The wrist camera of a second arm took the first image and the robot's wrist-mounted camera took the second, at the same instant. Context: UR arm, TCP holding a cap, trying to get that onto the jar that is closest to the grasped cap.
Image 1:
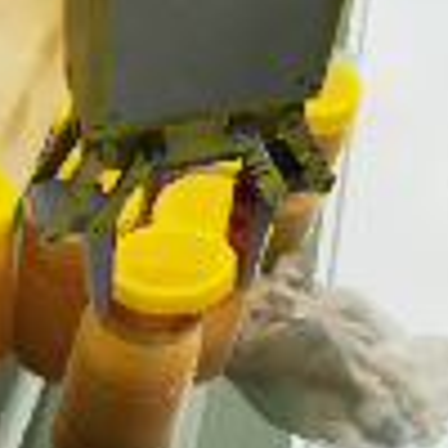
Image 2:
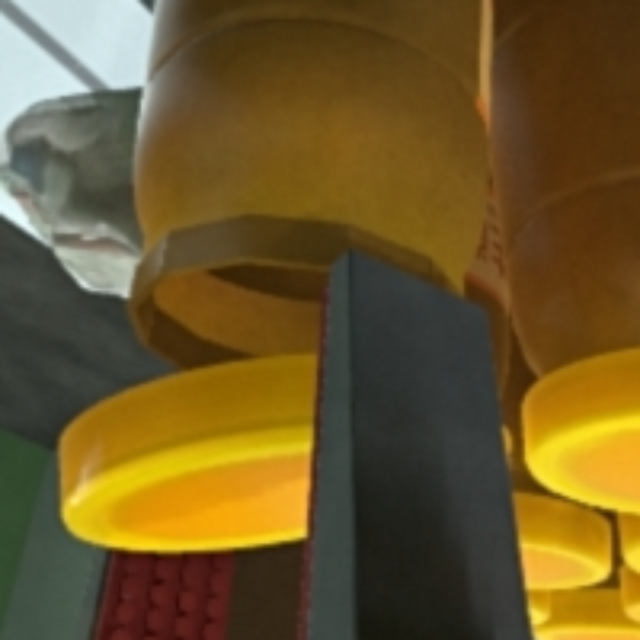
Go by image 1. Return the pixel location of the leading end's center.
[169, 277]

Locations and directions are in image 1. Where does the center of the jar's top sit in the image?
[149, 296]

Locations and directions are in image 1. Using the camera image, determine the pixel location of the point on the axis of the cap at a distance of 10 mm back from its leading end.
[169, 258]

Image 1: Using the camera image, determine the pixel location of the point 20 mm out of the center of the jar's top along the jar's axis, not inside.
[157, 266]

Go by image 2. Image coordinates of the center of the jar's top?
[294, 343]

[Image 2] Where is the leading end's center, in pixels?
[259, 431]

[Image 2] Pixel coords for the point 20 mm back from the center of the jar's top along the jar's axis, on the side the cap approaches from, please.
[277, 471]

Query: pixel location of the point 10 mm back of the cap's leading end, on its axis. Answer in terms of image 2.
[267, 498]

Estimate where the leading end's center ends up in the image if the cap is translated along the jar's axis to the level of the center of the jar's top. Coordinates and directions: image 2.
[270, 355]

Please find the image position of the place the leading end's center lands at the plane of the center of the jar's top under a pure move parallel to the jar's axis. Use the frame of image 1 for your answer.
[164, 295]

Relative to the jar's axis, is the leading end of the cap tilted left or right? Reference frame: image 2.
Left

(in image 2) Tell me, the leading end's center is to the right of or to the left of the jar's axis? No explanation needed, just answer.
Left

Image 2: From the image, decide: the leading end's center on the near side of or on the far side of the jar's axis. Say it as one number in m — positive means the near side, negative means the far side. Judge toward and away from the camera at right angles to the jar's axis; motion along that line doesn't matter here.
-0.0059

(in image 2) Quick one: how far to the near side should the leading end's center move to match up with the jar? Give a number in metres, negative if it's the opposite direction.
0.0059
